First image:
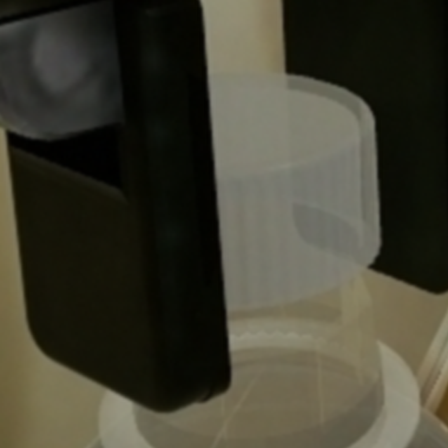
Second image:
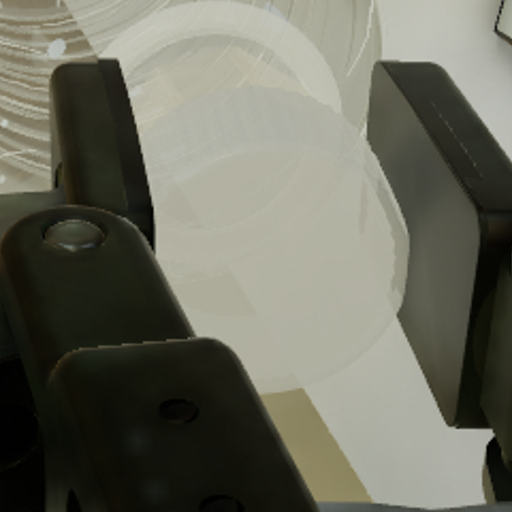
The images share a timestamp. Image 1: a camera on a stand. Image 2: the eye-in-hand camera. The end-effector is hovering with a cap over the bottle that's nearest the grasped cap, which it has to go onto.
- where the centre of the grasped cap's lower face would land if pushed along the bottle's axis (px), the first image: (232, 288)
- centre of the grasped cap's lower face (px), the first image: (228, 248)
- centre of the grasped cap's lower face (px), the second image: (246, 211)
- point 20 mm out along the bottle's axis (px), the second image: (283, 254)
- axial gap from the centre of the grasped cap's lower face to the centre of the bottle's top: 5 mm
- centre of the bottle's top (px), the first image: (249, 294)
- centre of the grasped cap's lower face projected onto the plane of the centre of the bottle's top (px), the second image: (236, 195)
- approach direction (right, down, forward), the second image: [-0.10, -0.32, 0.94]
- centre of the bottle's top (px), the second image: (233, 177)
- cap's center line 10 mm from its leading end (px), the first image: (222, 150)
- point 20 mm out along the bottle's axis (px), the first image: (233, 107)

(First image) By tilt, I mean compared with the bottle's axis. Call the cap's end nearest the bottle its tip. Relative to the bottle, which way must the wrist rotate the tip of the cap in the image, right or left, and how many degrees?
Right, 2 degrees

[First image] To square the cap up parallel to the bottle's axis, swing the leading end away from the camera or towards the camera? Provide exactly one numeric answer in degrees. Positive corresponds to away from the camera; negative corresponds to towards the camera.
+7

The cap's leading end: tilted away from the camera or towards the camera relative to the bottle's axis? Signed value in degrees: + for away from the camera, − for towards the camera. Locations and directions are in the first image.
-7
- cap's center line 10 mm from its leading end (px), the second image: (261, 258)

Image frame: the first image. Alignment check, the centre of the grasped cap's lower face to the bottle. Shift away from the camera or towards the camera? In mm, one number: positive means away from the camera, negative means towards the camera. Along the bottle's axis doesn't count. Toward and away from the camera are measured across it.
-1

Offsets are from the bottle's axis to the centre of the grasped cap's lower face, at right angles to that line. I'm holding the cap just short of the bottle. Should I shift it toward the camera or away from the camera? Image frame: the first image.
I should shift it toward the camera.
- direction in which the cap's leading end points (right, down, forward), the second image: [0.00, -0.39, 0.92]
